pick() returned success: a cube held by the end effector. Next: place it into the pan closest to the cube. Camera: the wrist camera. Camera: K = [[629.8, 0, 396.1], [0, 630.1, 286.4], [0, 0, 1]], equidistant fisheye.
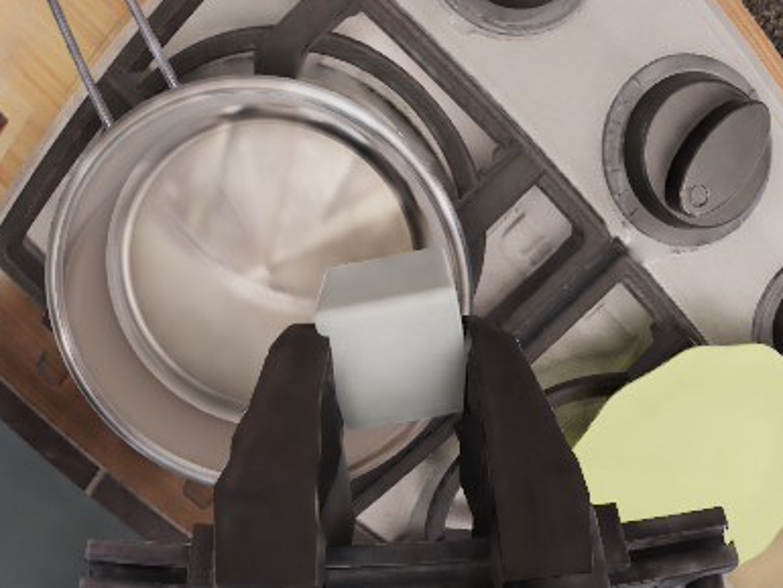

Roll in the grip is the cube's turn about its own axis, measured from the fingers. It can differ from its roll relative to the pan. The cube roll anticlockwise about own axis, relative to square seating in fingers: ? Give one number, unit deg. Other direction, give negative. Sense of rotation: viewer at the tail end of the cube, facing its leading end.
9

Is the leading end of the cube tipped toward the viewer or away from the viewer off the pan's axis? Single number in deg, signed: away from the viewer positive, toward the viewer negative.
-1

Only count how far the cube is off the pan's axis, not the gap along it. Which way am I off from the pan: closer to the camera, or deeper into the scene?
Closer to the camera.

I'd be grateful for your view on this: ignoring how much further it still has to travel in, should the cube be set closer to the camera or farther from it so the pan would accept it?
farther

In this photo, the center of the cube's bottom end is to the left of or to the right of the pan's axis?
right

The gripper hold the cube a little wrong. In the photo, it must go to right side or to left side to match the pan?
Left side
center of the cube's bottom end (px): (395, 311)
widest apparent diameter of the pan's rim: 407 px
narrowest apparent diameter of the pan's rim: 381 px
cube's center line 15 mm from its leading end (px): (397, 340)
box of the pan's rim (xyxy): [59, 91, 457, 482]
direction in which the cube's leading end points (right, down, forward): [-0.02, -0.32, 0.95]
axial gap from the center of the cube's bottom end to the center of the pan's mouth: 6 mm
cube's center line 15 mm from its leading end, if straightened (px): (397, 338)
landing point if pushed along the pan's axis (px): (395, 301)
